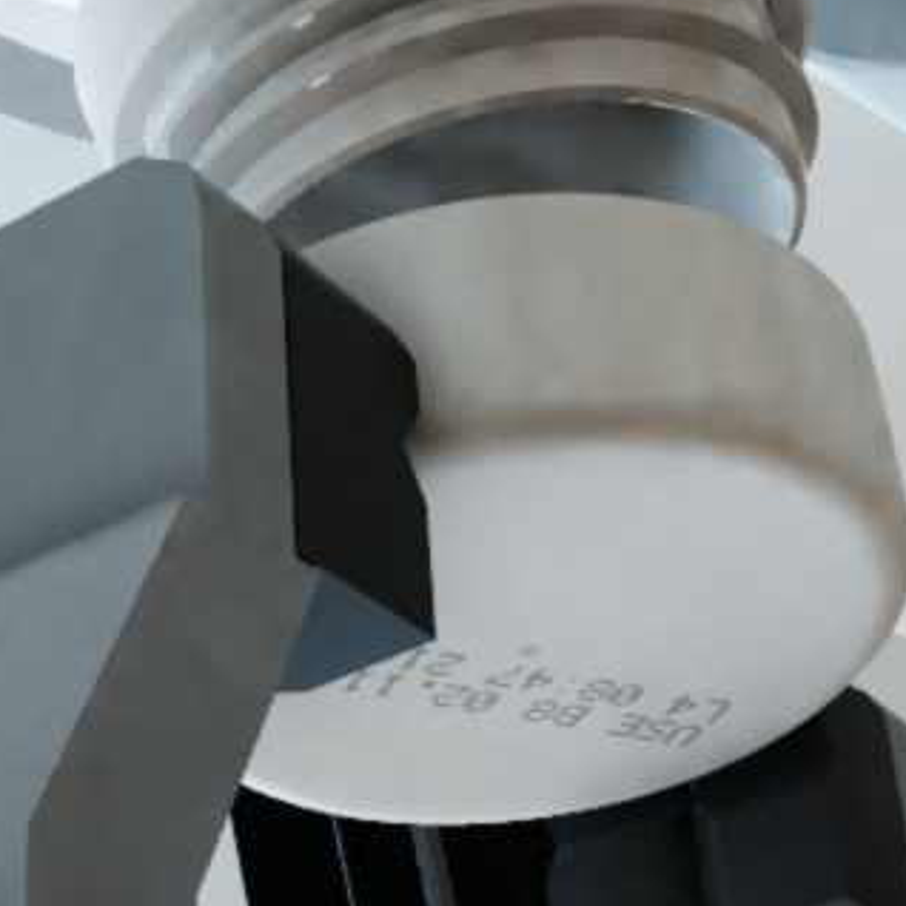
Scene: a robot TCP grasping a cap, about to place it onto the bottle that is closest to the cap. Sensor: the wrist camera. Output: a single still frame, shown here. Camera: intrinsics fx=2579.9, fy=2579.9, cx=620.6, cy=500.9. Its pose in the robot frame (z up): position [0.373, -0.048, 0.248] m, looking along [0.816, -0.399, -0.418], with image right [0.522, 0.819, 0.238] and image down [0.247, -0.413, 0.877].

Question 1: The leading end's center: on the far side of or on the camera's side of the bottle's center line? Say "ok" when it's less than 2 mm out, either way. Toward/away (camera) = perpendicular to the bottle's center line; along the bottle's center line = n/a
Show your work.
Leading end at (500, 436), bottle at (508, 278)
Gap along the axis ≈ 8.8 mm
Pushed straight on, it lands at (463, 291)
Its miss has a component of 1.3 px away from the camera
Scale that way ≈ 9.59 px/mm
Offset = 1.3 / 9.59 = 0.1 mm
So: ok
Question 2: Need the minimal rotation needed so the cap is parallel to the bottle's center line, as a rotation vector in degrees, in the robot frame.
[1, 9, 0]
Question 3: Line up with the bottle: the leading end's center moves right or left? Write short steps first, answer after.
Leading end at (500, 436), bottle at (508, 278)
Gap along the axis ≈ 8.8 mm
Pushed straight on, it lands at (463, 291)
Its miss has a component of 46.6 px left
Scale that way ≈ 19.04 px/mm
Offset = 46.6 / 19.04 = 2.4 mm
So: Right
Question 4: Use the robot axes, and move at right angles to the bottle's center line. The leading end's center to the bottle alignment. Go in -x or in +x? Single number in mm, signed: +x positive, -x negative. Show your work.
Move right ≈ 2.4 mm, along [0.47, 0.88, 0.00]
Move away from the camera ≈ -0.1 mm, along [0.88, -0.47, 0.00]
x: 2.4 × 0.47 + -0.1 × 0.88 = 1.0 mm
So: 1.0
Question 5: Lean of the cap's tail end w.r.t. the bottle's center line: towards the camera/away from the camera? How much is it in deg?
8° towards
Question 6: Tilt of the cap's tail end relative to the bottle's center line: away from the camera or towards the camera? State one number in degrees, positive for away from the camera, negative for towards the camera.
-8
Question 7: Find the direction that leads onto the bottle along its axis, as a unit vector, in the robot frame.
[0.00, 0.00, -1.00]
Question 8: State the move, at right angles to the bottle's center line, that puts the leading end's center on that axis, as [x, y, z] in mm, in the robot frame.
[1.0, 2.2, 0.0]
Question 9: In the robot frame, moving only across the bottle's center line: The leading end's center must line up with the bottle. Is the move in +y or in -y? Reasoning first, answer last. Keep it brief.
Move right ≈ 2.4 mm, along [0.47, 0.88, 0.00]
Move away from the camera ≈ -0.1 mm, along [0.88, -0.47, 0.00]
y: 2.4 × 0.88 + -0.1 × -0.47 = 2.2 mm
So: +y
